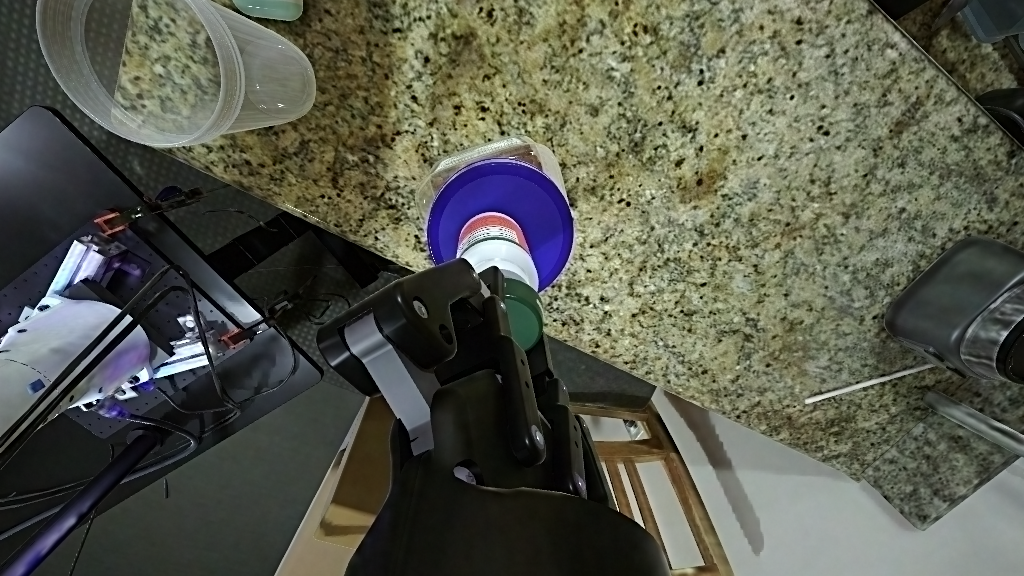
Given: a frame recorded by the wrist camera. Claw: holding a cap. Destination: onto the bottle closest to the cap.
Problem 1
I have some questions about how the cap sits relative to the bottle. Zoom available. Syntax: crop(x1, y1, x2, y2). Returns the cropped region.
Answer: crop(430, 230, 570, 370)
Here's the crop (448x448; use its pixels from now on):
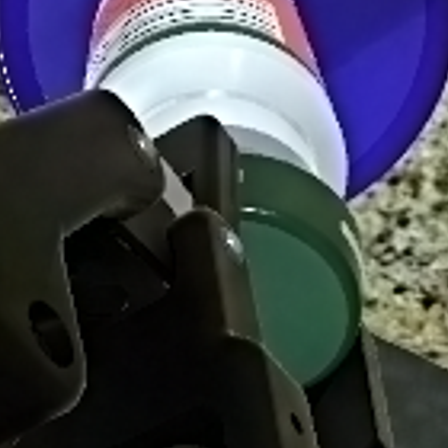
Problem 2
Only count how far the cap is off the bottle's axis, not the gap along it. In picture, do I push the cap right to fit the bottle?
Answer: No
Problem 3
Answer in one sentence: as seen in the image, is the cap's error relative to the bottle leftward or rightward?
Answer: Its error is rightward.
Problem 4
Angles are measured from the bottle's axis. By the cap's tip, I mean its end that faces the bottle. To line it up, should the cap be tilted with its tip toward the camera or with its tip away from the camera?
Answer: Tilt it 8° with its tip away from the camera.
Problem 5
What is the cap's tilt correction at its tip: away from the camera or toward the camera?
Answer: The tip needs 8° away from the camera.
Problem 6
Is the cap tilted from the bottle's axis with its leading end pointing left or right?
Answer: Right
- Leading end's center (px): (244, 254)
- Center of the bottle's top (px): (217, 229)
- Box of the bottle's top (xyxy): [104, 124, 328, 326]
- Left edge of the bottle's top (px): (105, 243)
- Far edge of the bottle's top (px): (230, 326)
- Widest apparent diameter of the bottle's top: 225 px
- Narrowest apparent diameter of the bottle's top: 201 px
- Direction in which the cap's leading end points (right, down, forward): [0.09, -0.54, 0.84]
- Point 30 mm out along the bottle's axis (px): (227, 317)
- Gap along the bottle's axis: 10.3 mm
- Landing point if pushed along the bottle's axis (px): (240, 227)
